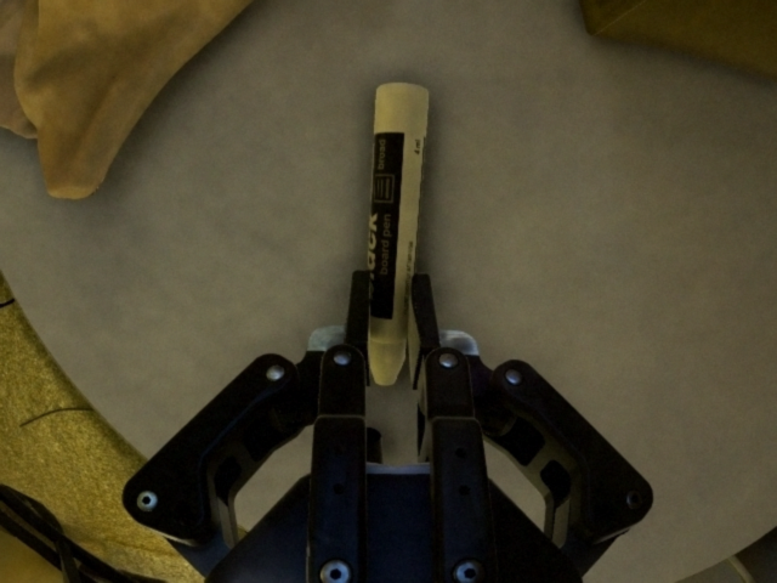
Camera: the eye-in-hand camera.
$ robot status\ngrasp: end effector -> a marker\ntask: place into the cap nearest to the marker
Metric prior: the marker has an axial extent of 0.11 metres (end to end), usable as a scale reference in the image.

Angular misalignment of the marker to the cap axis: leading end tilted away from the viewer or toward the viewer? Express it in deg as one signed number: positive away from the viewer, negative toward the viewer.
1.6
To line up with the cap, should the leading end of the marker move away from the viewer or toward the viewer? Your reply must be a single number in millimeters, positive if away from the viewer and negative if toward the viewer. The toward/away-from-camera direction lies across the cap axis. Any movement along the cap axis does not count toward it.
-2.0
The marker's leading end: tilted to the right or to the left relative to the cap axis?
left
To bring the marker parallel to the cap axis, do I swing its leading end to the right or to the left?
right
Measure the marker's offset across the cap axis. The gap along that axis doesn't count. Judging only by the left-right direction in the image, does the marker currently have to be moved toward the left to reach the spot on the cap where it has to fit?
Yes
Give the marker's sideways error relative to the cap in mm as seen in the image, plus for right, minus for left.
+8.2 mm
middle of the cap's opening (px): (363, 436)
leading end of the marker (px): (384, 380)
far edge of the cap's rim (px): (364, 427)
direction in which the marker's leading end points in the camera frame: [-0.06, 0.97, 0.24]
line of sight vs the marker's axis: 63.0°
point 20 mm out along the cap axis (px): (363, 394)
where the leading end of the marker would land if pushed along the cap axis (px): (383, 434)
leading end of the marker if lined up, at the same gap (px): (363, 382)
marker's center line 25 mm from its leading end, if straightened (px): (386, 320)
